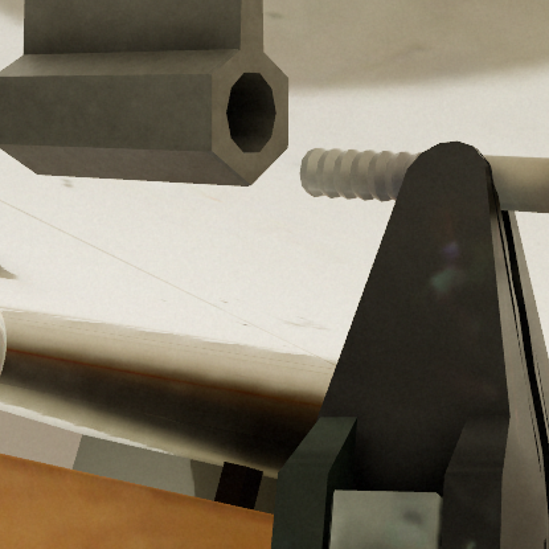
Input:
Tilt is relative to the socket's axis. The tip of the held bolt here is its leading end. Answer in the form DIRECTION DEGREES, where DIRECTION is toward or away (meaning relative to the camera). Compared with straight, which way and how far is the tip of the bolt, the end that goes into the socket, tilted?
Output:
toward 4
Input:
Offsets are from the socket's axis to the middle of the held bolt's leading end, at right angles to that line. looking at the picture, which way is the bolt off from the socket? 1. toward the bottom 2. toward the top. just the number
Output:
1
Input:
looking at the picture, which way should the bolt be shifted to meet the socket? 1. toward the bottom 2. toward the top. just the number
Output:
2
